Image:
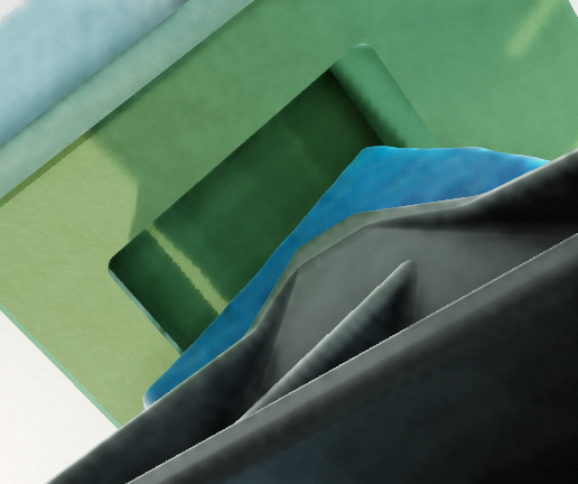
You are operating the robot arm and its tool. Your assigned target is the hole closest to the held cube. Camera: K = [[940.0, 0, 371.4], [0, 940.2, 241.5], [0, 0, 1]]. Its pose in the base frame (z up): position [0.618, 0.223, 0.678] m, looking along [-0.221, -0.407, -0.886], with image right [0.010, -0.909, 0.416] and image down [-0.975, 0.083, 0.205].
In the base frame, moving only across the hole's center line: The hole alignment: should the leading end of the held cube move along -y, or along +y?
-y

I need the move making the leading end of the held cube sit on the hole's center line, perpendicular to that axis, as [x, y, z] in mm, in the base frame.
[12.8, -3.4, 0.0]

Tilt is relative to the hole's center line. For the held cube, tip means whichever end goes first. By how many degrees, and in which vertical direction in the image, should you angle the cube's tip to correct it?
6° up

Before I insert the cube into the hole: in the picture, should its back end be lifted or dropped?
Dropped

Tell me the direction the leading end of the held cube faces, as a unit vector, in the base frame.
[-0.11, 0.06, -0.99]

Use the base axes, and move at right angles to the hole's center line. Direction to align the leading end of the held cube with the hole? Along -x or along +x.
+x

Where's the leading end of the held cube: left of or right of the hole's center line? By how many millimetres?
Left, 3.6 mm

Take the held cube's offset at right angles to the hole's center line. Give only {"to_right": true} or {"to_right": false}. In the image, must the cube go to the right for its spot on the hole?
{"to_right": true}

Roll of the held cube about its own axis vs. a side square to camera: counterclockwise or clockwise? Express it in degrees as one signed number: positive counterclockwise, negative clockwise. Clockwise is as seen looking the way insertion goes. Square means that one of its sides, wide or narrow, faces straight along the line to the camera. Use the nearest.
-19

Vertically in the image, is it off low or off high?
Low

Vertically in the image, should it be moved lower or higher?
Higher

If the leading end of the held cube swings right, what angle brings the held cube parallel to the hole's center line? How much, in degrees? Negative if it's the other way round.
4

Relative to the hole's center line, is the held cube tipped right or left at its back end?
Right

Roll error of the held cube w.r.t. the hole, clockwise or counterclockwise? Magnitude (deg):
Counterclockwise, 3°

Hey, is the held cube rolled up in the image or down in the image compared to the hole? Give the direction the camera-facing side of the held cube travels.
Down

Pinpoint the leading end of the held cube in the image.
(366, 379)

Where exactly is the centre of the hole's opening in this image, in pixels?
(339, 278)

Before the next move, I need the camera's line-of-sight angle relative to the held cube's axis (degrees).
31°

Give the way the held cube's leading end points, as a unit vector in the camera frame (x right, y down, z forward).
[-0.47, -0.09, 0.88]

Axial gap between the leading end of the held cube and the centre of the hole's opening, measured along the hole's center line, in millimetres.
20.4 mm

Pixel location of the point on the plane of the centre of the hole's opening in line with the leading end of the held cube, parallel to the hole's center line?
(323, 344)
